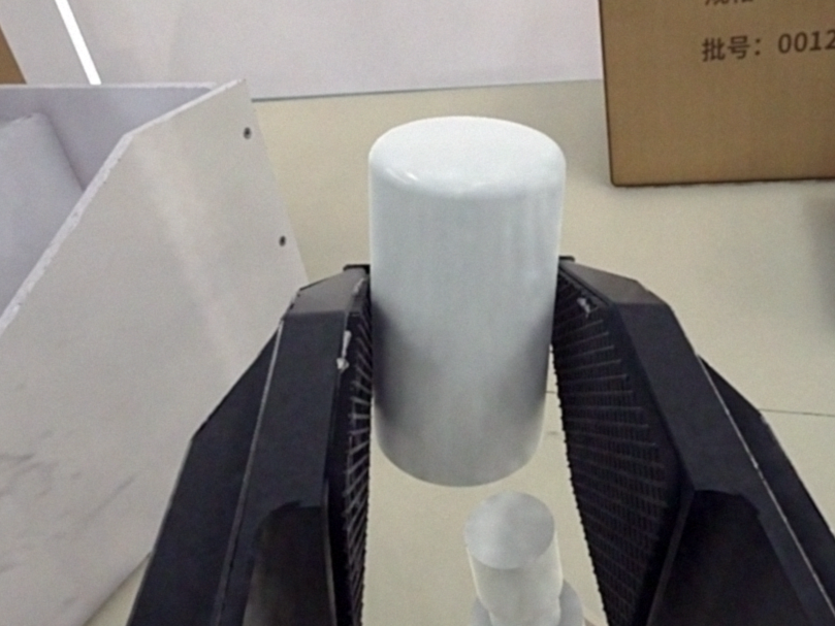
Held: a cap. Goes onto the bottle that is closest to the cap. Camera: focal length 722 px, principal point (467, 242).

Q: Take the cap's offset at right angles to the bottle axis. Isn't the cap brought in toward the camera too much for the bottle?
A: No

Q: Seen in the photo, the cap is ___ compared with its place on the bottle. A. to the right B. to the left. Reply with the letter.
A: B

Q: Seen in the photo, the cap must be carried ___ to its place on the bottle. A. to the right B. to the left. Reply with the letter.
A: A

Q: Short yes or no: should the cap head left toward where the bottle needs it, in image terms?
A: No

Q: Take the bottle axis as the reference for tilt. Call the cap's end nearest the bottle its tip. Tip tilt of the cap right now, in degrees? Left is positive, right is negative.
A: +11°

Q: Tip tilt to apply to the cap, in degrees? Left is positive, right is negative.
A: -11°

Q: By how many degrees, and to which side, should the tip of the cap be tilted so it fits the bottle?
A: 11° to the right
